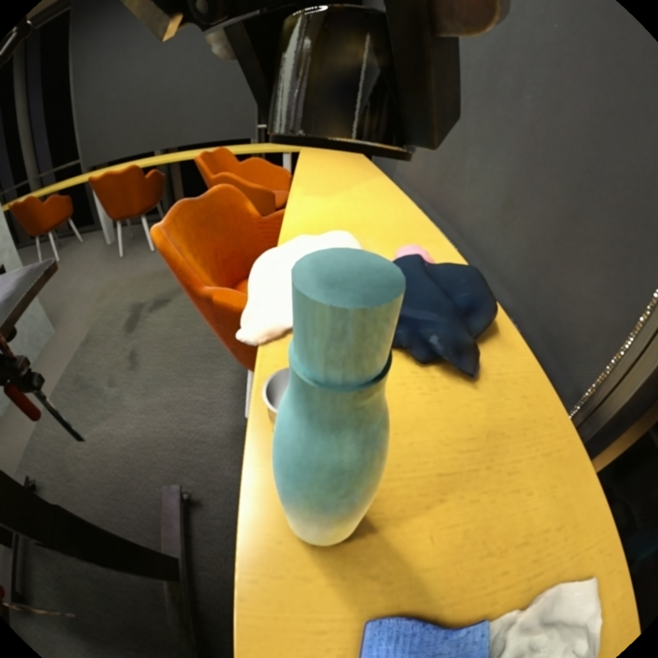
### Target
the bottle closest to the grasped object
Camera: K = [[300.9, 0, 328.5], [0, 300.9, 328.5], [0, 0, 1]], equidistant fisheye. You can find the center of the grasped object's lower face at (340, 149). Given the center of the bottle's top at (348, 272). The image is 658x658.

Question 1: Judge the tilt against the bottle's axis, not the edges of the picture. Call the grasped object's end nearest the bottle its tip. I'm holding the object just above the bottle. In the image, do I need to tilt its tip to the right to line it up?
Yes
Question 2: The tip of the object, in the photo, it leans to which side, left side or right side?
left
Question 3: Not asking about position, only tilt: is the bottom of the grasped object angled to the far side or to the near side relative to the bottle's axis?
Near side
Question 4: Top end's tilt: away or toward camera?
away
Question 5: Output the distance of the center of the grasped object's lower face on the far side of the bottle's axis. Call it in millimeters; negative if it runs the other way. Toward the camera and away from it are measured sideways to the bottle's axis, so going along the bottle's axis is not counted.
8.4
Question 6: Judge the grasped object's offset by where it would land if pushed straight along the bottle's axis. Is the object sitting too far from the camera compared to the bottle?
Yes
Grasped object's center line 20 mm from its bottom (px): (351, 77)
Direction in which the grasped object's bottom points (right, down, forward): [-0.13, 0.79, 0.60]
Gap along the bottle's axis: 32.0 mm
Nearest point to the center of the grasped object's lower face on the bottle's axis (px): (359, 155)
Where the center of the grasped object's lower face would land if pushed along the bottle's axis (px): (334, 256)
